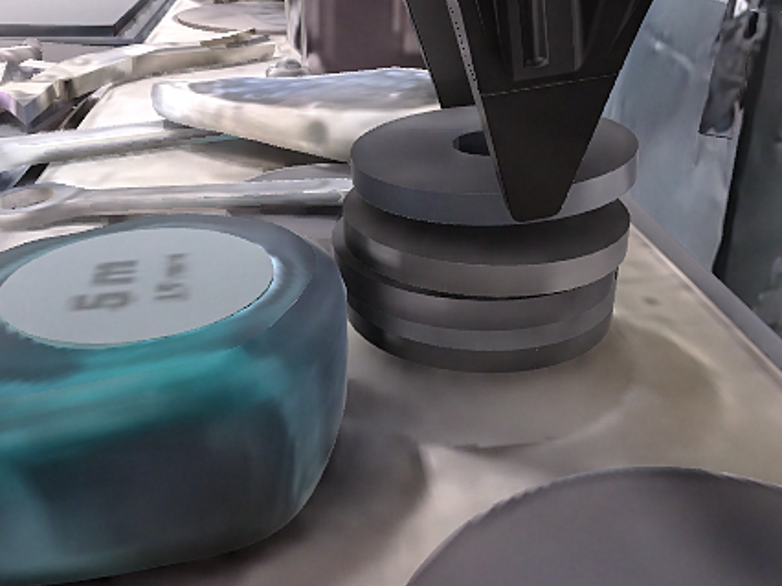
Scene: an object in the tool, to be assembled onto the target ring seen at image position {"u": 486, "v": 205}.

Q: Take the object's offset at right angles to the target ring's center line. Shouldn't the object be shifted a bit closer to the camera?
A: Yes
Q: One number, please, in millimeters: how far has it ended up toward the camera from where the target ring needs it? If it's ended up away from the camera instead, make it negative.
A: -5.9 mm
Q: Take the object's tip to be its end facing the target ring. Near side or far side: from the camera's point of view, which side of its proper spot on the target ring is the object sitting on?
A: Far side
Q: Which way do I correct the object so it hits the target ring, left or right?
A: left
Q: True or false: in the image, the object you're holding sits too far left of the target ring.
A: False
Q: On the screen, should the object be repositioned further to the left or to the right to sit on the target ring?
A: It should be repositioned further to the left.
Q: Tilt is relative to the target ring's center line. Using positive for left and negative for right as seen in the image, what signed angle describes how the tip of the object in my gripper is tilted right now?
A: -5°
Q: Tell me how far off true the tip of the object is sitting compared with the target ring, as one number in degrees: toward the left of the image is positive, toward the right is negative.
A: -5°
